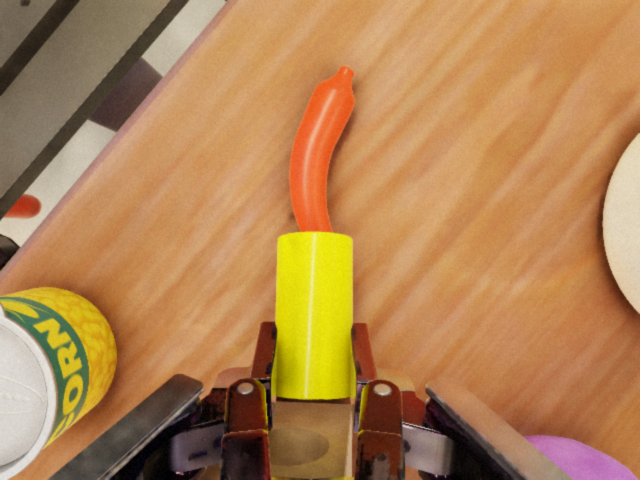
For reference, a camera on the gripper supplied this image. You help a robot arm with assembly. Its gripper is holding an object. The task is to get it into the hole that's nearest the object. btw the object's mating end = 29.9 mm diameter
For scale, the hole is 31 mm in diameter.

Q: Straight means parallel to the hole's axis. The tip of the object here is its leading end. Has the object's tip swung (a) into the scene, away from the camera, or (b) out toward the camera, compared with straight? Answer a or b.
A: b

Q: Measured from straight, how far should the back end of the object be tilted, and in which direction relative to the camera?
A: 13°, toward the camera

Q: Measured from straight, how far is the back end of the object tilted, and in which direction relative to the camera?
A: 13°, away from the camera

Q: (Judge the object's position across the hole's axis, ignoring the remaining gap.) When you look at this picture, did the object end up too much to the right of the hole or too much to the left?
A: right

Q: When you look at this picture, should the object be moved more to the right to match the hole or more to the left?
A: left
